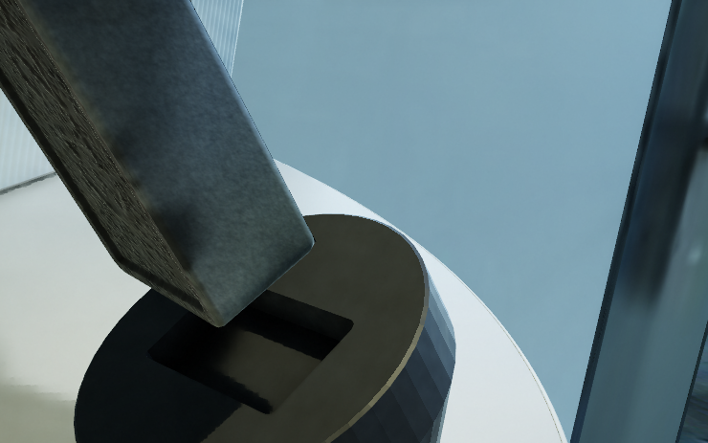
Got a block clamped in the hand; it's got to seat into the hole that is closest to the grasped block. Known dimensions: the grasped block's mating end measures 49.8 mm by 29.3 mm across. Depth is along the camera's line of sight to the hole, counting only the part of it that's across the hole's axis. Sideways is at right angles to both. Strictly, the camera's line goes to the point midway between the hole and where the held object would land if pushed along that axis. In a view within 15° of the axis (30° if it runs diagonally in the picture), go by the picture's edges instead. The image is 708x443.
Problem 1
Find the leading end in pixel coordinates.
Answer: (217, 263)

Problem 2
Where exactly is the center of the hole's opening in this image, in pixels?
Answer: (245, 339)

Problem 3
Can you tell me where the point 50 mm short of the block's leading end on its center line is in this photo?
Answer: (112, 85)

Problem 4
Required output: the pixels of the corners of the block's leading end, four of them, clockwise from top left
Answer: (124, 275), (213, 203), (319, 250), (222, 334)

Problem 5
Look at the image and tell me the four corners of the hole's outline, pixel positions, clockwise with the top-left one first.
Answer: (142, 355), (226, 274), (358, 322), (269, 416)

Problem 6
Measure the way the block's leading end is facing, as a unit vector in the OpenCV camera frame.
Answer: [0.37, 0.75, 0.54]

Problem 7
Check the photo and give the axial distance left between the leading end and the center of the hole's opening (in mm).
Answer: 22.5 mm

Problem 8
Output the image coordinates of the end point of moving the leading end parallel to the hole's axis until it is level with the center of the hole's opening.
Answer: (258, 331)

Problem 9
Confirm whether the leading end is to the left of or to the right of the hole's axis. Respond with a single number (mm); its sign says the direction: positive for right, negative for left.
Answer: 3.7

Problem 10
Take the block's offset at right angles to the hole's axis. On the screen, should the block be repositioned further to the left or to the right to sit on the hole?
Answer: It should be repositioned further to the left.

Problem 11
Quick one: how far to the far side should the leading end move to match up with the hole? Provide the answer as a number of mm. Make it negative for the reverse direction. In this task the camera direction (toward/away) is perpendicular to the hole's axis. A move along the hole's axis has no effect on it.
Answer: -0.1

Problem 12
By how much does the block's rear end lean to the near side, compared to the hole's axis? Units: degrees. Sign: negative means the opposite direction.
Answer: -1

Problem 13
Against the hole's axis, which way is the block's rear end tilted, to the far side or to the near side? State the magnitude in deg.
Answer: far side, 1 degree

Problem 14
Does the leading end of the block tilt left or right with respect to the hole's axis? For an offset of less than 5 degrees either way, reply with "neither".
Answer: neither

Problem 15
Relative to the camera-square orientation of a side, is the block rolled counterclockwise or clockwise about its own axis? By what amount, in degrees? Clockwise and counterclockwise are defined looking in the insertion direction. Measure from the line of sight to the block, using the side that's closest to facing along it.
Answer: counterclockwise, 18 degrees

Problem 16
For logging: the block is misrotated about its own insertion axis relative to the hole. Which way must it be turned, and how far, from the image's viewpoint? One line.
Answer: counterclockwise 6 degrees

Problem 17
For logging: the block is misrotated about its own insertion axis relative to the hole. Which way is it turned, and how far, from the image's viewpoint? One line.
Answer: clockwise 6 degrees
